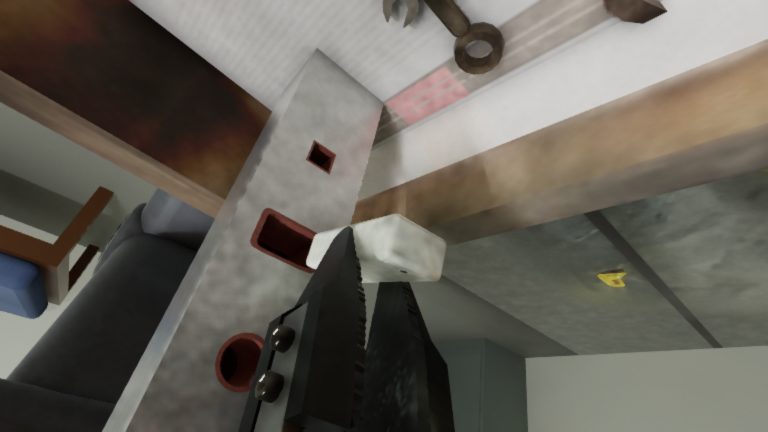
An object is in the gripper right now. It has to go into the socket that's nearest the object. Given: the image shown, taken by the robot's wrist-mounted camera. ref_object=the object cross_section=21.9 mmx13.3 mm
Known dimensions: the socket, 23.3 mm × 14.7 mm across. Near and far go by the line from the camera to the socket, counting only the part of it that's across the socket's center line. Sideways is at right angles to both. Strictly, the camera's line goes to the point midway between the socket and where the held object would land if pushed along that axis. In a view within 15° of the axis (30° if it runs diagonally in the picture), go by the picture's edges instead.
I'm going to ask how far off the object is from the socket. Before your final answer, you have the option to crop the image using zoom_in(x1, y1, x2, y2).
zoom_in(250, 110, 510, 370)
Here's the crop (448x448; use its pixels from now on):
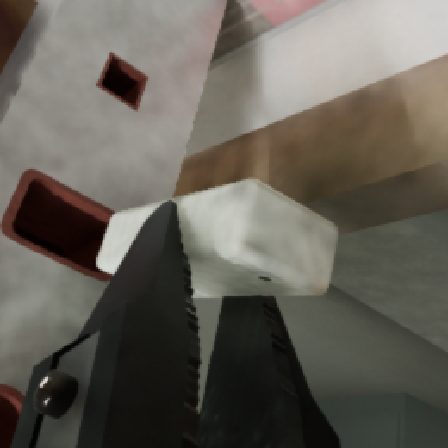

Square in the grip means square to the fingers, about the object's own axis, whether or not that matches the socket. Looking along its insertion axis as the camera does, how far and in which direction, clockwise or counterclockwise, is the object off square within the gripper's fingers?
It's 10° counterclockwise off square in the fingers.

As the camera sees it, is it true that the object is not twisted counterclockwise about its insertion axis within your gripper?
No

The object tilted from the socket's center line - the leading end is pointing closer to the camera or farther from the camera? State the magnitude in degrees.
farther, 7°

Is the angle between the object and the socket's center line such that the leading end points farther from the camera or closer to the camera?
farther

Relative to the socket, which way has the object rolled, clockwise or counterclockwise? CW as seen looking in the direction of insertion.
counterclockwise

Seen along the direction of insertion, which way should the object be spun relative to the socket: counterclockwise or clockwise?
It should be spun clockwise.

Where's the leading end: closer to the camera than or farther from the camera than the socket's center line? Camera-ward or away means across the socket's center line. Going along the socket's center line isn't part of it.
farther

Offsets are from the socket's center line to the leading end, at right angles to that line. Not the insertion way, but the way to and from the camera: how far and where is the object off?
6.9 mm too far from the camera

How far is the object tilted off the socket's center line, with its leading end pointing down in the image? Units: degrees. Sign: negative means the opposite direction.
-8

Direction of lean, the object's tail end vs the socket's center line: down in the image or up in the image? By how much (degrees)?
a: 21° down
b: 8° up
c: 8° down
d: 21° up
c

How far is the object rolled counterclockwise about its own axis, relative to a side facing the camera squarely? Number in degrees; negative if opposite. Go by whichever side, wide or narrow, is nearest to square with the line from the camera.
-27

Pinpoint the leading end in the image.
(143, 256)

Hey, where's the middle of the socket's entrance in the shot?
(68, 226)

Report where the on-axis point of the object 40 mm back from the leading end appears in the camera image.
(262, 241)

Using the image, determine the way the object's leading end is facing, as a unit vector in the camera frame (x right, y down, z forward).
[-0.62, 0.16, 0.77]

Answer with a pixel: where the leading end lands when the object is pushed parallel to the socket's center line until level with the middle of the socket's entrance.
(120, 266)

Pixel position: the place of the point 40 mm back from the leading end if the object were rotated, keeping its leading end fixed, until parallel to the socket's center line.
(265, 201)
